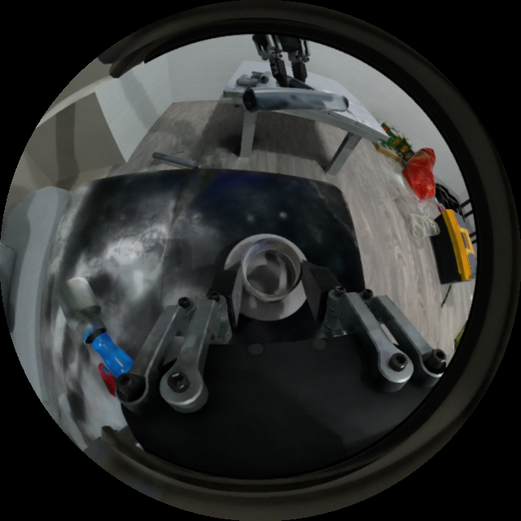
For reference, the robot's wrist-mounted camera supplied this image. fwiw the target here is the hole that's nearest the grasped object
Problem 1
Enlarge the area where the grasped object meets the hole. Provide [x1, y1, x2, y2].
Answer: [230, 210, 340, 320]
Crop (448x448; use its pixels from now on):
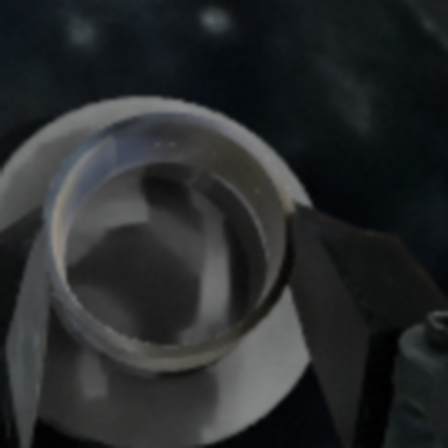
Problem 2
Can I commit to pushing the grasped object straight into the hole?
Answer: No. Swing the grasped object's top 10 deg to the right, pivoting on its leading end. Then push it straight in.
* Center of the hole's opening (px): (159, 263)
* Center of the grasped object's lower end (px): (166, 258)
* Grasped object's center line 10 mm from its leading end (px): (167, 243)
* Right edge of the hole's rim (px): (267, 266)
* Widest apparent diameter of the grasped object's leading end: 225 px
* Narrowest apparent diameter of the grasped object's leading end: 216 px
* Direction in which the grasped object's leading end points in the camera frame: [0.03, 0.33, 0.95]
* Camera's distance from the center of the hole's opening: 14.7 cm
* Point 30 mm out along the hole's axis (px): (194, 220)
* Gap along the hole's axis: 6 mm
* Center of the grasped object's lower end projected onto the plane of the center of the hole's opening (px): (160, 264)
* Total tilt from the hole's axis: 10 deg
